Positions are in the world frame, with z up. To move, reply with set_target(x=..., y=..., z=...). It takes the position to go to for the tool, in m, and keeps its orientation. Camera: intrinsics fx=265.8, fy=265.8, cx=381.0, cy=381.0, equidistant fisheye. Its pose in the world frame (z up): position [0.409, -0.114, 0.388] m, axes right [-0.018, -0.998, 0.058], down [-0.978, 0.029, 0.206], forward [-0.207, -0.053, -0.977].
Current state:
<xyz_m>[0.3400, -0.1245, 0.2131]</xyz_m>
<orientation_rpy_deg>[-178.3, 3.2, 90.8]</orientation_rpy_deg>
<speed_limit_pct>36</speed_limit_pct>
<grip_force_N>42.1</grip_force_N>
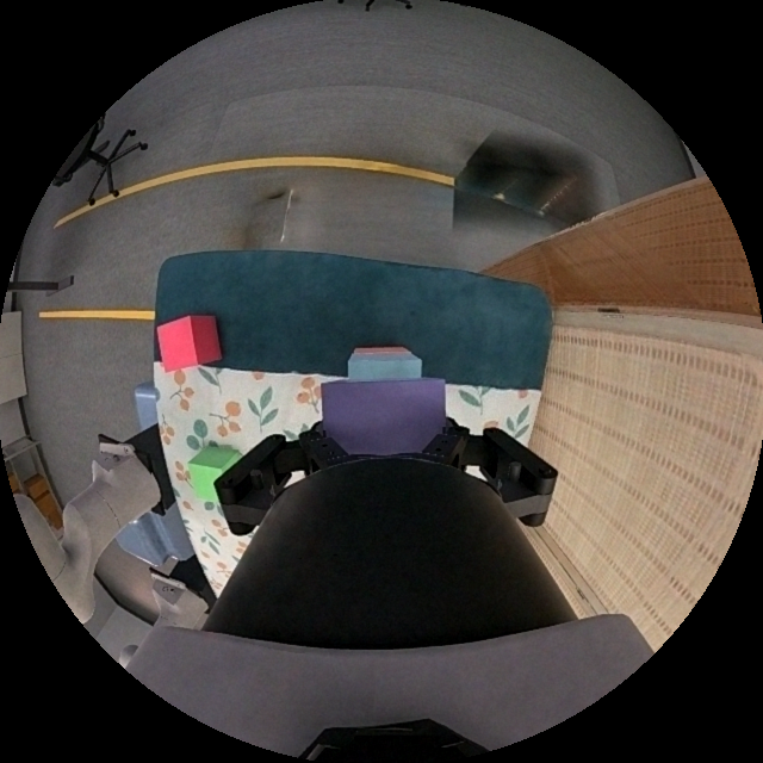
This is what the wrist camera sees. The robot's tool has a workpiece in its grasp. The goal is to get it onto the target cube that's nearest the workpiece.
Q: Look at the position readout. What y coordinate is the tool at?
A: -0.1245 m
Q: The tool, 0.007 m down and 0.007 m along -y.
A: set_target(x=0.3400, y=-0.1315, z=0.2061)
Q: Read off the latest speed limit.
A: 36%
